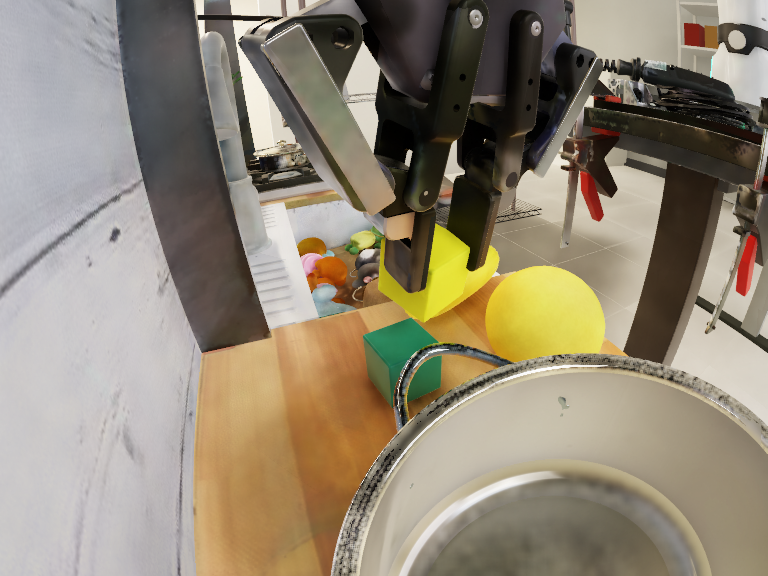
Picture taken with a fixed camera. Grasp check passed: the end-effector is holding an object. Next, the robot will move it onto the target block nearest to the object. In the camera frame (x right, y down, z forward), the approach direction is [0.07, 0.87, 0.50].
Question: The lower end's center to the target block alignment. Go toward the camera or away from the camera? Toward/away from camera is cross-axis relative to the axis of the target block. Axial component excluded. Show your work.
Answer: Lower end at (420,292), target block at (401,339)
Gap along the axis ≈ 21.8 mm
Pushed straight on, it lands at (421,329)
Its miss has a component of 9.2 px away from the camera
Scale that way ≈ 1.21 px/mm
Offset = 9.2 / 1.21 = 7.6 mm
=> Toward
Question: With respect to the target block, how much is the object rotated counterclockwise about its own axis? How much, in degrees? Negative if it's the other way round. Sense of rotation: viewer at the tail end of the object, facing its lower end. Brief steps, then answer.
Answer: Across its lower end, its midline runs from (398,277) to (444,308)
Matched to the target block, that would run from (405,274) to (437,312)
So it's rolled about 16° counterclockwise
=> +16
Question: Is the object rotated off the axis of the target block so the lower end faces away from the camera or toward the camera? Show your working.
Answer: Lower end at (420,292)
10 mm back along its center line: (423,276)
If it were straight, that would be at (420,273)
The difference has a component of 2.1 px toward the camera
At about 1.03 px/mm, that's 2.1 / 1.03 = 2.0 mm
Its tail end leans asin(2.0 / 10) = 12° that way, so its lower end points away from the camera
=> Away
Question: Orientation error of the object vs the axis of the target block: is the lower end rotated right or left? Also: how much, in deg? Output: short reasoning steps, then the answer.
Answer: Lower end at (420,292)
10 mm back along its center line: (423,276)
If it were straight, that would be at (420,273)
The difference has a component of 2.8 px right
At about 2.18 px/mm, that's 2.8 / 2.18 = 1.3 mm
Its tail end leans asin(1.3 / 10) = 7° that way, so its lower end points left
=> Left, 7 deg
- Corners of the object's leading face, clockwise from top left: (377,290), (418,265), (463,294), (423,324)
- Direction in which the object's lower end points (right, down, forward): [-0.06, 0.75, 0.66]
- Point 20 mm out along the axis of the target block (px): (399,305)
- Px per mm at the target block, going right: 2.1
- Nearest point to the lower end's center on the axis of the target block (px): (399,301)
